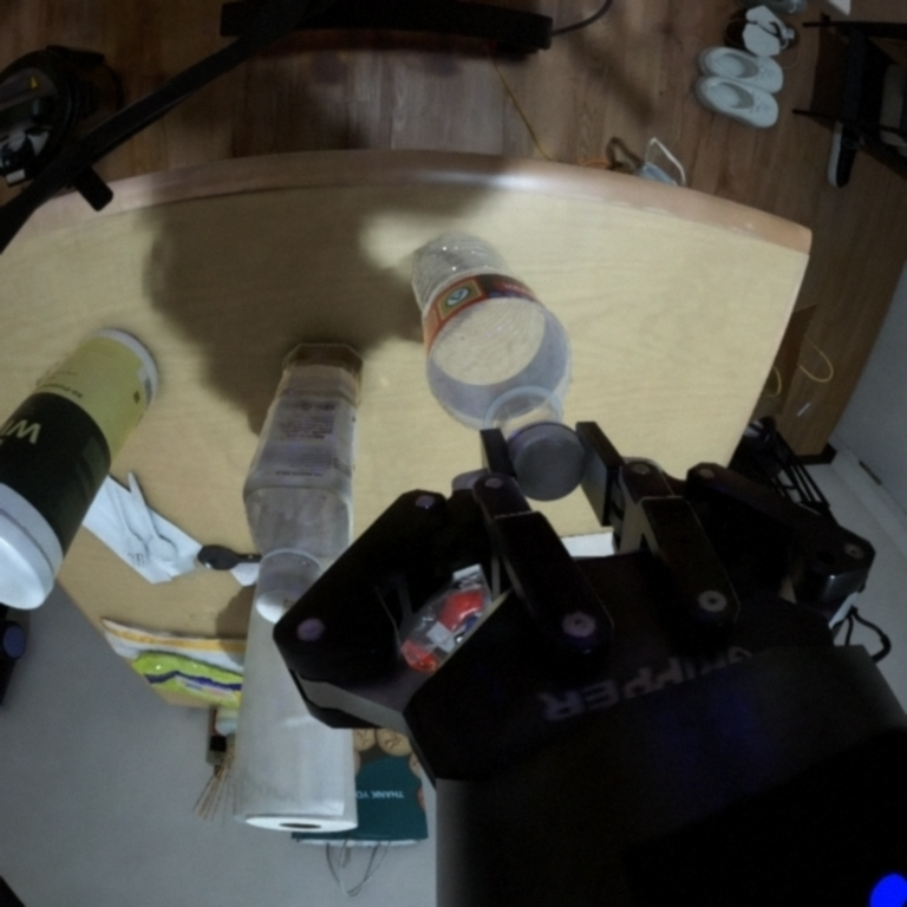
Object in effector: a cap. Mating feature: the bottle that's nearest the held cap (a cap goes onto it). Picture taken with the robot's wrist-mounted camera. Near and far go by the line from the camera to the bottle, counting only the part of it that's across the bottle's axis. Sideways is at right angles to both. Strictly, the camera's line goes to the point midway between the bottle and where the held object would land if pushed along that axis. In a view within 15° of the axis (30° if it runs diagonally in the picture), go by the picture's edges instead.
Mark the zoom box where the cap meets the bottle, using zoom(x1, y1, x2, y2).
zoom(470, 380, 610, 520)
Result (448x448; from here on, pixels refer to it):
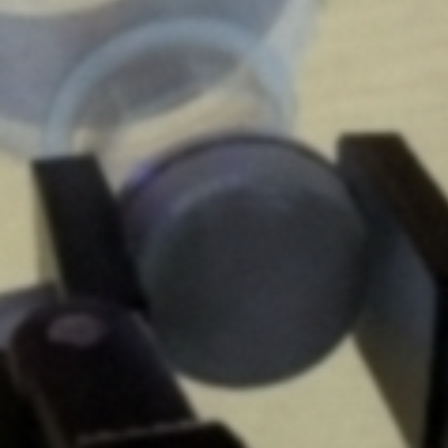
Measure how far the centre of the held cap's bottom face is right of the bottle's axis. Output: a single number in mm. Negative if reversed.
0.1
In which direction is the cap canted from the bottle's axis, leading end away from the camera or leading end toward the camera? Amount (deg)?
16° away
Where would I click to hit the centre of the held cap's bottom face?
(229, 246)
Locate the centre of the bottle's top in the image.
(195, 169)
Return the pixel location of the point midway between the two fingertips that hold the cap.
(216, 221)
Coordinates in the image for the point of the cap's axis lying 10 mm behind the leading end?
(247, 286)
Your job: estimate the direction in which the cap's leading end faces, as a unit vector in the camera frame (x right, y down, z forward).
[-0.02, -0.41, 0.91]
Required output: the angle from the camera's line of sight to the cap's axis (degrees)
27
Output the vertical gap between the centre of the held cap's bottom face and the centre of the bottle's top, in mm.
13.6
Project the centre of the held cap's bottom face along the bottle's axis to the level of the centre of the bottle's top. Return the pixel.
(197, 172)
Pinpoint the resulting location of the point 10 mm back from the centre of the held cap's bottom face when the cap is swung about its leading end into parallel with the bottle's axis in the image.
(254, 306)
